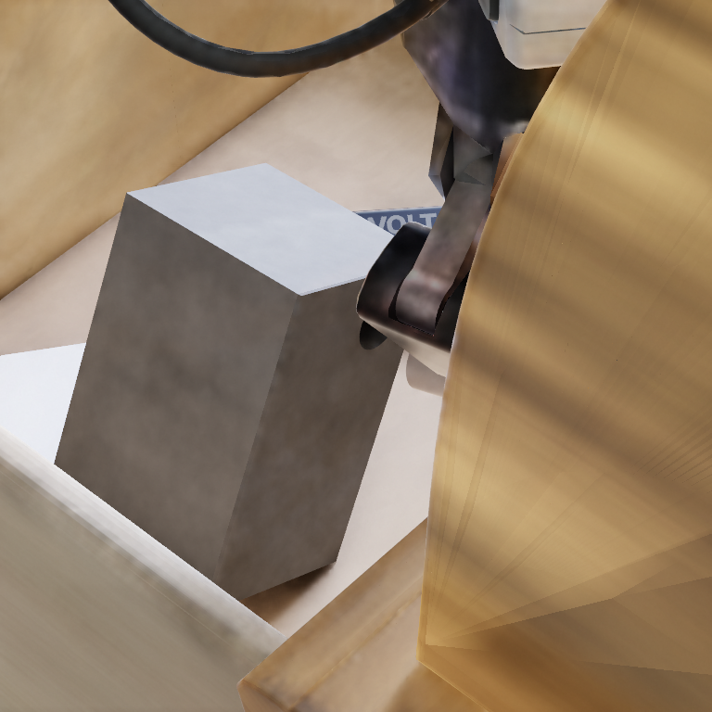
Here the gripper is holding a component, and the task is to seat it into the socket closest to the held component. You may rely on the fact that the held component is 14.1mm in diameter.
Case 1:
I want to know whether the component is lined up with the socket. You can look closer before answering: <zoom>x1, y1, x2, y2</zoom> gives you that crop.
<zoom>330, 260, 490, 420</zoom>
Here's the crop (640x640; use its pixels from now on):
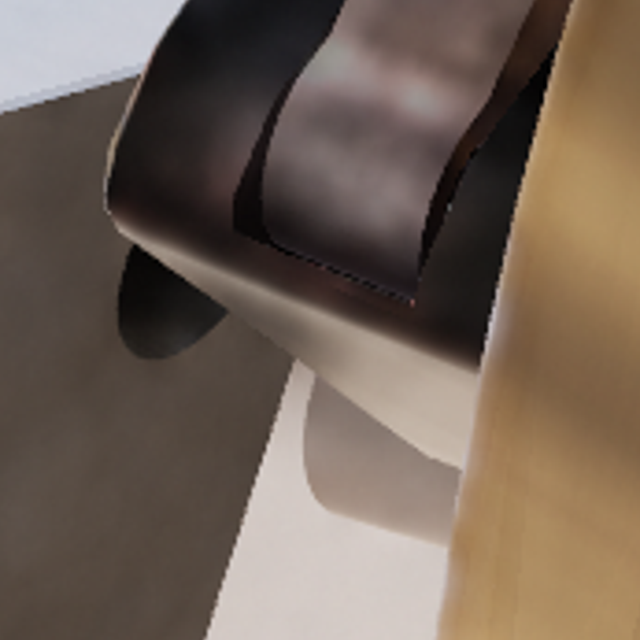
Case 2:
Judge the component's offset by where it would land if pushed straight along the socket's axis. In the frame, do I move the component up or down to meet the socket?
up
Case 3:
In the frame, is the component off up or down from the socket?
down
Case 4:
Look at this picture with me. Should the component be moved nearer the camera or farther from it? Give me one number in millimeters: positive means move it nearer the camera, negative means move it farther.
+5 mm
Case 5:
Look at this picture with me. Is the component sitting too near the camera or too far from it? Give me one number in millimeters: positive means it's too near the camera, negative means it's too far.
-5 mm
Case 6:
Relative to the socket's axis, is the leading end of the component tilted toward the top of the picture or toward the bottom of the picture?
down
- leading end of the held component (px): x=345, y=396
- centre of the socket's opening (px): x=204, y=240
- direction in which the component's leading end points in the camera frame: [-0.83, -0.26, 0.50]
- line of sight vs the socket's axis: 63°
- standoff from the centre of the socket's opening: 11 mm
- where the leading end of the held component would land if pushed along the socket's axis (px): x=204, y=312
